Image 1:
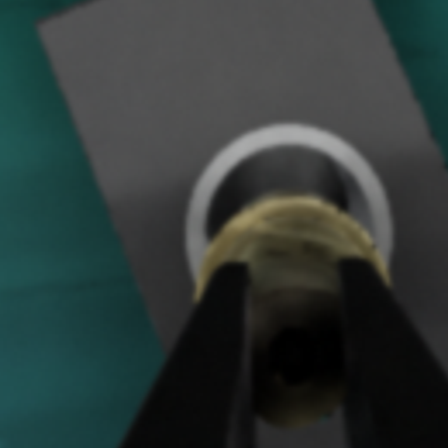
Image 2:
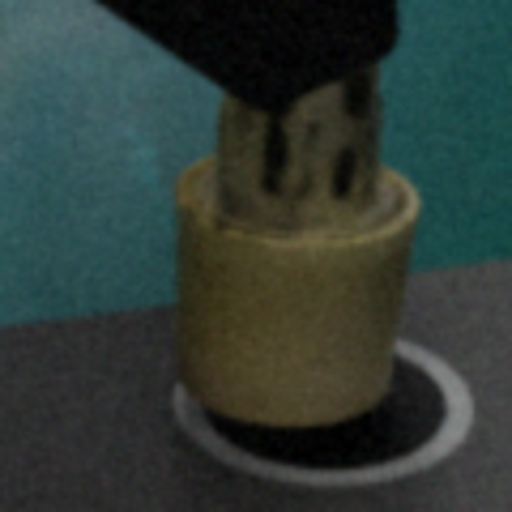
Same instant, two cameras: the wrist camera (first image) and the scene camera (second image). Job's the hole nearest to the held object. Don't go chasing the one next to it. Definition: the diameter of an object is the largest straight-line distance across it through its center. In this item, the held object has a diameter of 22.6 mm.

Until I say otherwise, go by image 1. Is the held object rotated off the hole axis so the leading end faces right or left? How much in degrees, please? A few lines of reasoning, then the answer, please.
Leading end at (292, 267)
30 mm back along its center line: (294, 324)
If it were straight, that would be at (320, 325)
The difference has a component of 25.6 px left
At about 9.64 px/mm, that's 25.6 / 9.64 = 2.7 mm
Its tail end leans asin(2.7 / 30) = 5° that way, so its leading end points right
Answer: right, 5°
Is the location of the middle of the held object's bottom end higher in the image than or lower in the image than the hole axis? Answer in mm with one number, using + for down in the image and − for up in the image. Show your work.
Leading end at (292, 267), hole at (289, 233)
Gap along the axis ≈ 2.2 mm
Pushed straight in, it lands at (290, 264)
Its miss has a component of 31.3 px down in the image
Scale that way ≈ 7.85 px/mm
Offset = 31.3 / 7.85 = 4.0 mm
Answer: 4.0
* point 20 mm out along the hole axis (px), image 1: (306, 261)
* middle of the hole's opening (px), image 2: (324, 402)
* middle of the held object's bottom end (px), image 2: (284, 379)
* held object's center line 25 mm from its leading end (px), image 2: (302, 137)
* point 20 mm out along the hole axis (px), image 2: (338, 220)
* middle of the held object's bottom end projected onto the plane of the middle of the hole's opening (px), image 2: (282, 398)
